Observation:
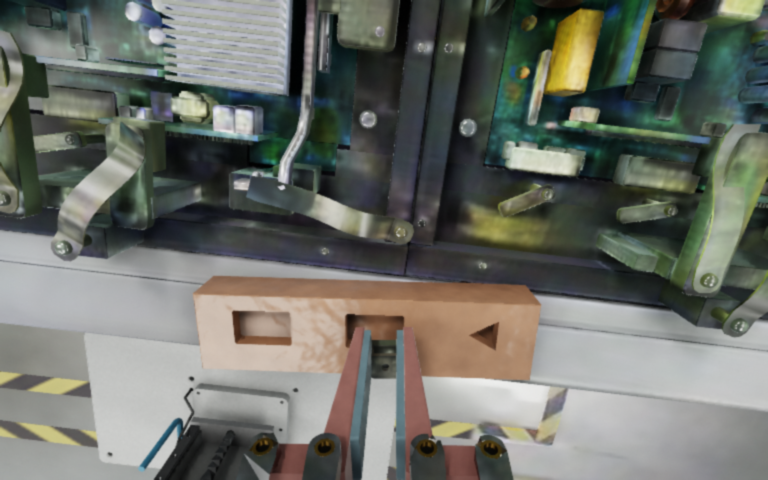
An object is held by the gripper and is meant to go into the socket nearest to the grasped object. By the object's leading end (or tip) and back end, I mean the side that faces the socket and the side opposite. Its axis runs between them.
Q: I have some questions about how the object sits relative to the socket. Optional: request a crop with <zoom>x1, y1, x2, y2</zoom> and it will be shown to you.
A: <zoom>320, 280, 440, 400</zoom>
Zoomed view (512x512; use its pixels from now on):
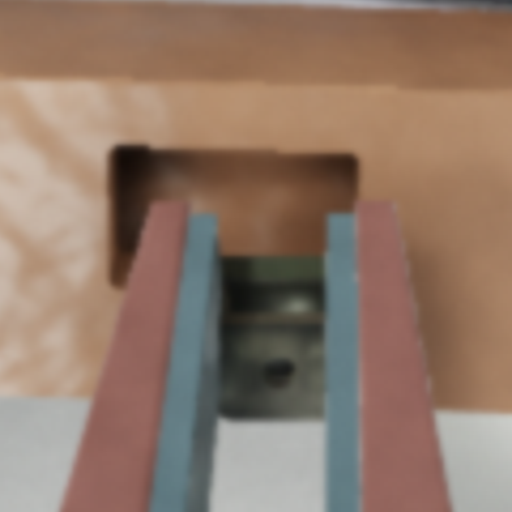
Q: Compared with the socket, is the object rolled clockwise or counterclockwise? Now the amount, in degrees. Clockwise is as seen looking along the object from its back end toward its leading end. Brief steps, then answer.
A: Across its leading end, its midline runs from [159, 305] to [359, 304]
Matched to the socket, that would run from [159, 300] to [359, 308]
So it's rolled about 3° counterclockwise
Answer: Counterclockwise, 3°
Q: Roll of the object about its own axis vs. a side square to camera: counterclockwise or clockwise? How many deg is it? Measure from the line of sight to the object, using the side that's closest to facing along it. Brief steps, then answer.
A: Across its leading end, its midline runs from [159, 305] to [359, 304]
Square to the camera, that would run from [159, 297] to [358, 312]
So it's rolled about 5° counterclockwise
Answer: Counterclockwise, 5°
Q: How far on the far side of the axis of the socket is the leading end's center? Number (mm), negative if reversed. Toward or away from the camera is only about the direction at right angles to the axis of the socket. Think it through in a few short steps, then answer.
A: Leading end at [259, 304], socket at [232, 222]
Gap along the axis ≈ 4.6 mm
Pushed straight in, it lands at [260, 282]
Its miss has a component of 58.2 px away from the camera
Scale that way ≈ 7.48 px/mm
Offset = 58.2 / 7.48 = 7.8 mm
Answer: 7.8
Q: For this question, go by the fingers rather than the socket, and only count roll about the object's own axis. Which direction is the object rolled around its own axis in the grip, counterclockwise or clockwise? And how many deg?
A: Counterclockwise, 1°
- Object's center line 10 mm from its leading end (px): [255, 355]
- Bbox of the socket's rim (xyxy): [107, 145, 360, 297]
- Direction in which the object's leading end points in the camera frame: [0.03, -0.28, 0.96]
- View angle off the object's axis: 33°
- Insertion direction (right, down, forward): [0.02, -0.29, 0.96]
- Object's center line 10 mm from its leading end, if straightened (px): [256, 356]
